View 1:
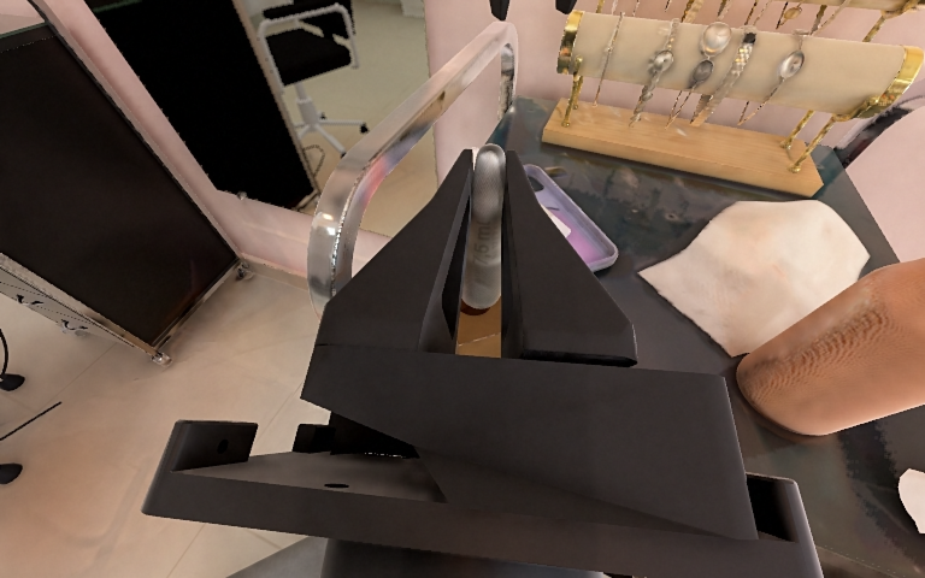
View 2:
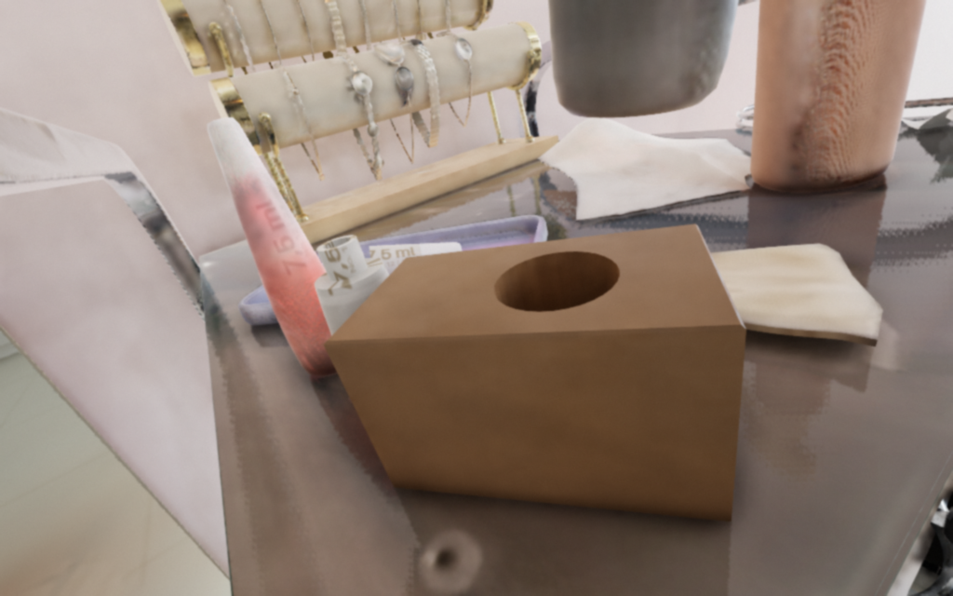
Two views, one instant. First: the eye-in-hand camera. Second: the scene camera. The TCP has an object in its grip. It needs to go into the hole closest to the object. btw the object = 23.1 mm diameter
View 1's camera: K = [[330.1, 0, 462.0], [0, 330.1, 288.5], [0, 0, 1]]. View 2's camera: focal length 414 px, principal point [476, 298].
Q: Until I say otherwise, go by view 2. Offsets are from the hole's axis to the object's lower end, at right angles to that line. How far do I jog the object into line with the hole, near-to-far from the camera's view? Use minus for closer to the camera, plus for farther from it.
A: +3.8 mm
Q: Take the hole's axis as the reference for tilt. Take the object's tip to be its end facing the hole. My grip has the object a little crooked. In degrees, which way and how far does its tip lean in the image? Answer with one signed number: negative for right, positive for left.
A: 6.6°
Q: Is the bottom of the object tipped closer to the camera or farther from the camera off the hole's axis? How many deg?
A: 3.3° farther
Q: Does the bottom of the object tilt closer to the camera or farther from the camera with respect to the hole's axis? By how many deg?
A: 3.3° farther
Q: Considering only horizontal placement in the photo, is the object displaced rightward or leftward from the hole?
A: It's displaced rightward.
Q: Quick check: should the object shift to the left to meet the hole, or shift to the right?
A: It should shift to the left.
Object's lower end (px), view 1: [480, 292]
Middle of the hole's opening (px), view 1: [473, 299]
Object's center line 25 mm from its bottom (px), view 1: [481, 266]
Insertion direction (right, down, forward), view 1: [0.01, 0.61, 0.79]
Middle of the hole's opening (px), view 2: [554, 278]
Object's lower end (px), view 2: [632, 104]
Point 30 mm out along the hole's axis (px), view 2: [527, 114]
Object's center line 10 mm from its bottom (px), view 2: [637, 22]
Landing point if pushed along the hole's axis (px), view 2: [642, 277]
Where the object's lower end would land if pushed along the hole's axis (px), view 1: [478, 320]
